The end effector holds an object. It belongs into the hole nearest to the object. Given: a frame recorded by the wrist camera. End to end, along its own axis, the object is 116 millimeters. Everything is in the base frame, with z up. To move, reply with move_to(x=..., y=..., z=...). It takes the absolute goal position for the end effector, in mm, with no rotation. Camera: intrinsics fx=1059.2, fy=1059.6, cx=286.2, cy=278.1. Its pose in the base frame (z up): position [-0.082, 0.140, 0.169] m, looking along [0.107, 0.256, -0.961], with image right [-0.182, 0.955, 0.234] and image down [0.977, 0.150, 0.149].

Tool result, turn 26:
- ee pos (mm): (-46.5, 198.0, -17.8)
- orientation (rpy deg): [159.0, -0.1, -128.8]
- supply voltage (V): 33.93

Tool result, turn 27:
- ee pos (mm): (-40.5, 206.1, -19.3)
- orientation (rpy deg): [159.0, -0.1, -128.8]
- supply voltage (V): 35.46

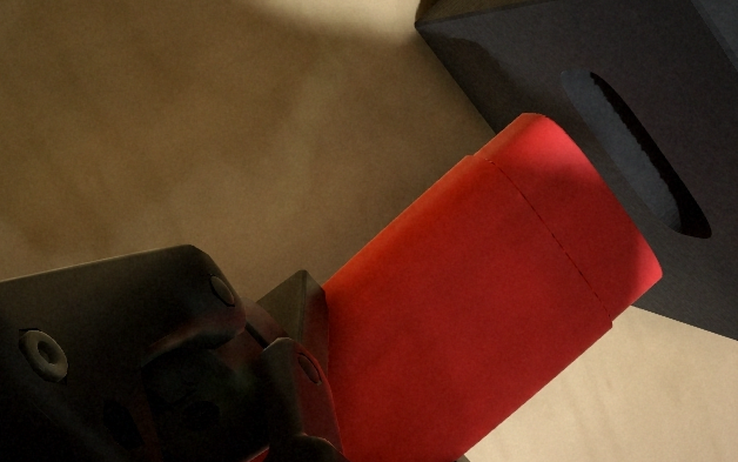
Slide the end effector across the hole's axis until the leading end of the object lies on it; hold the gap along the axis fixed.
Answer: move_to(x=-38.9, y=208.2, z=-25.2)

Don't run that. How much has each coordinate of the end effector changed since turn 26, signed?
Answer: (6.0, 8.1, -1.5)

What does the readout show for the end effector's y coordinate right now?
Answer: 206.1 mm
